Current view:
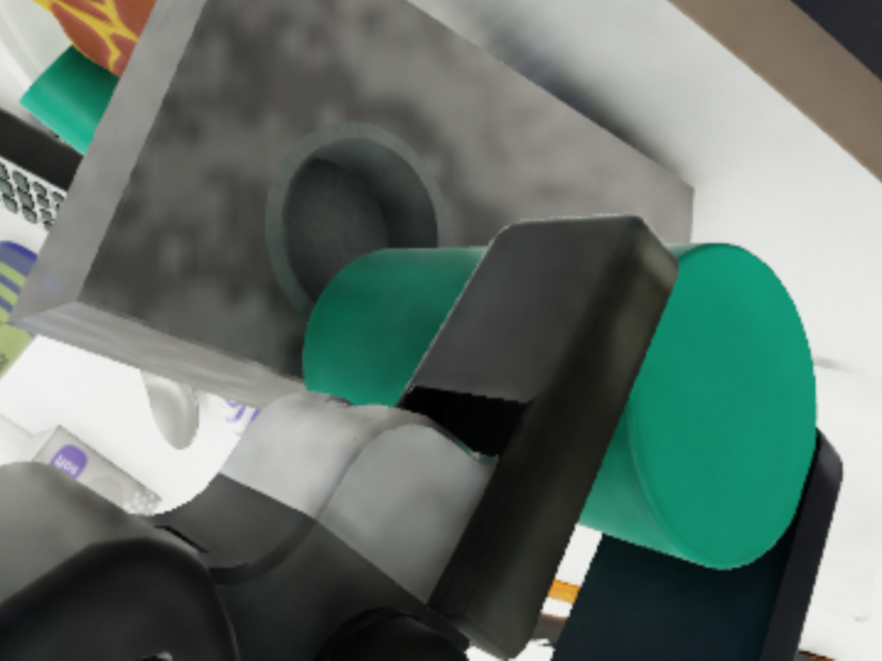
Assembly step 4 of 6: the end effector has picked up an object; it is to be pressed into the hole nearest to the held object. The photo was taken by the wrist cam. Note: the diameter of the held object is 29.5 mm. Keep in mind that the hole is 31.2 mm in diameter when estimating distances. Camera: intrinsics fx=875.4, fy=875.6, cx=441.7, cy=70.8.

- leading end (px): x=389, y=349
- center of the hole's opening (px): x=365, y=228
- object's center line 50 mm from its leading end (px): x=653, y=387
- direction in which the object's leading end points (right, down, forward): [-0.60, 0.17, 0.78]
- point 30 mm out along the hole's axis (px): x=483, y=194
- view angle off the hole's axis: 35°
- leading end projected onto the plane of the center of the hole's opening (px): x=353, y=353
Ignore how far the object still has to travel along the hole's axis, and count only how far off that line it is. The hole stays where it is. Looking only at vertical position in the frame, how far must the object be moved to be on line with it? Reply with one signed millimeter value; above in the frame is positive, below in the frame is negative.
+19.0 mm
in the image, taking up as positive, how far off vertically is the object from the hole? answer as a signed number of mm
-19.0 mm
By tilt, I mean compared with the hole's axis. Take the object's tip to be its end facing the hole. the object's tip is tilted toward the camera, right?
no
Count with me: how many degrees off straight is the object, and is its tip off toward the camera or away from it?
3 degrees, away from the camera.
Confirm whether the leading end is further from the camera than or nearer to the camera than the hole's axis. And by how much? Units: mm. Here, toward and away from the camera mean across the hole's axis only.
nearer, 6.3 mm
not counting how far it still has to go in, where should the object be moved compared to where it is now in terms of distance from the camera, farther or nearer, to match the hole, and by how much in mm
farther, 6.3 mm
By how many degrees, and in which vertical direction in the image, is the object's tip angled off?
7° up
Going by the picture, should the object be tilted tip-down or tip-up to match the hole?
tip-down
